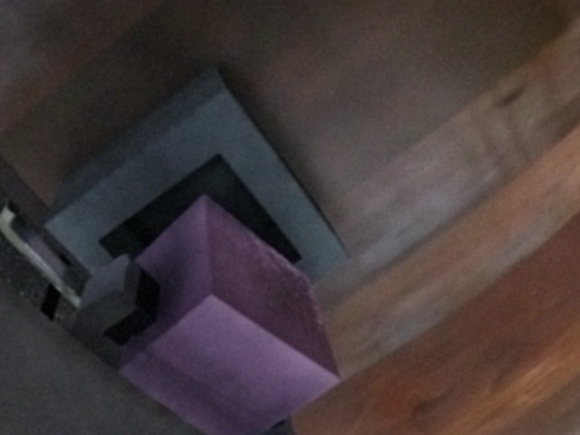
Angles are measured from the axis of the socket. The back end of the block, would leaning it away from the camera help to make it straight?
No
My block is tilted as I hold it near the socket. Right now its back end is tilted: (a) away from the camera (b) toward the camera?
a
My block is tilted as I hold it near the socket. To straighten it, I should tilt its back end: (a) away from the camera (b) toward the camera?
b
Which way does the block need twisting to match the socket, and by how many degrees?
Clockwise, 11°
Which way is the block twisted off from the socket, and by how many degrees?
Counterclockwise, 11°
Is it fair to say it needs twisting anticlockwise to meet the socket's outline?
No
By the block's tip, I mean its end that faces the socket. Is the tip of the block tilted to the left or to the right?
The tip is tilted to the right.
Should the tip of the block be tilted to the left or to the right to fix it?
The tip should be tilted to the left.
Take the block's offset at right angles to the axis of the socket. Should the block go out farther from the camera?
No
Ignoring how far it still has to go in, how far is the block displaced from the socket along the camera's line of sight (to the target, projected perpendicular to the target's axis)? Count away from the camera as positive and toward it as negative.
+9.9 mm
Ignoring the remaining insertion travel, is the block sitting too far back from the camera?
Yes.
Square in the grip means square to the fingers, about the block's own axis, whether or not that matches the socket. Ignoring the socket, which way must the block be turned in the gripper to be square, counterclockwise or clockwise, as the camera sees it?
It must be turned clockwise in the gripper.
